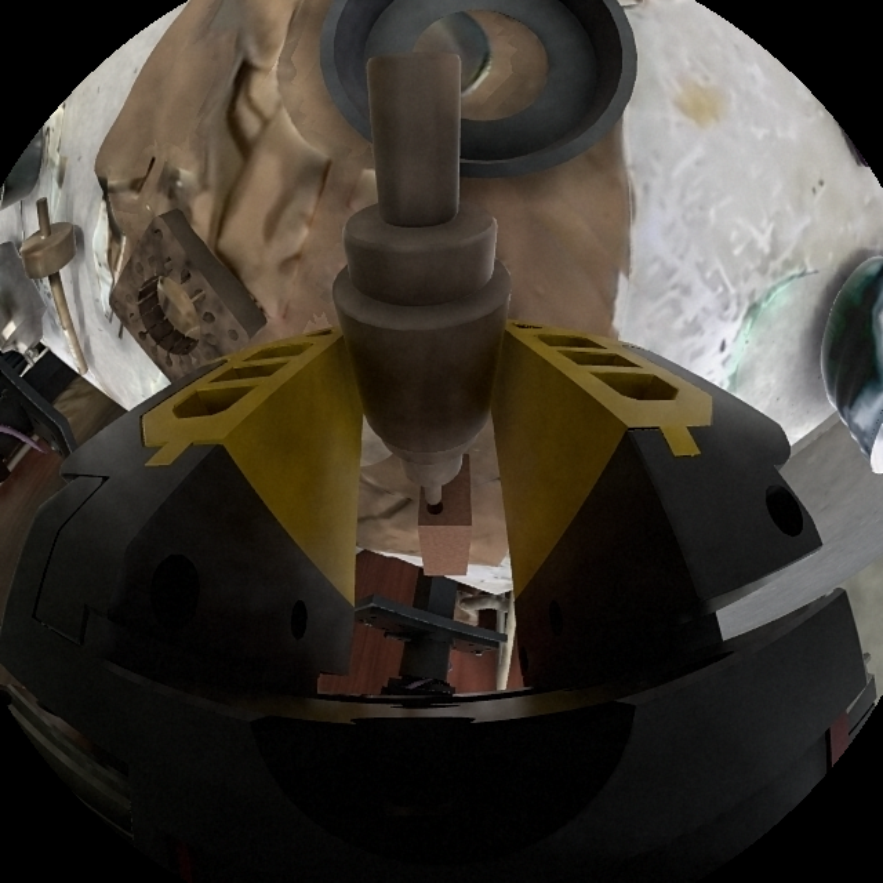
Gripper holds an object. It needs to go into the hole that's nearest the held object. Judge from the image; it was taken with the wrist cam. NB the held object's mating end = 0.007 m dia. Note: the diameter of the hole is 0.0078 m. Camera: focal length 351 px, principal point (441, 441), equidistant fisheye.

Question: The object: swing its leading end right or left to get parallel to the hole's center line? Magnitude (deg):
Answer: 0 degrees
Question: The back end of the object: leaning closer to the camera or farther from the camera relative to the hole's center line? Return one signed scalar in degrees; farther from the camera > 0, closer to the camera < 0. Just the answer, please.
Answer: -11
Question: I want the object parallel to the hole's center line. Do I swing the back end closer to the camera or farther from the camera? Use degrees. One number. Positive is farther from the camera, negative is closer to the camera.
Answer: 11
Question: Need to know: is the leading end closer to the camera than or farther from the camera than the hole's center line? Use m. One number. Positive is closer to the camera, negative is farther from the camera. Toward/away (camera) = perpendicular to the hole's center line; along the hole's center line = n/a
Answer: -0.0015
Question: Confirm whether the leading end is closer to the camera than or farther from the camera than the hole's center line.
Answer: Farther
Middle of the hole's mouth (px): (434, 507)
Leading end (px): (433, 497)
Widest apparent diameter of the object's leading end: 16 px
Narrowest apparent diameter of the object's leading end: 15 px
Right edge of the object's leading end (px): (441, 497)
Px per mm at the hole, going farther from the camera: 1.9
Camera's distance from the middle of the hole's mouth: 15.6 cm
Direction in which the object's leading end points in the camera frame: [0.00, 0.55, 0.84]
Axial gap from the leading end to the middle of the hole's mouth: 0.0052 m
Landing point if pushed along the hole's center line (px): (433, 504)
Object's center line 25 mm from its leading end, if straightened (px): (431, 459)
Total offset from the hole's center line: 0.0016 m
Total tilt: 11 degrees
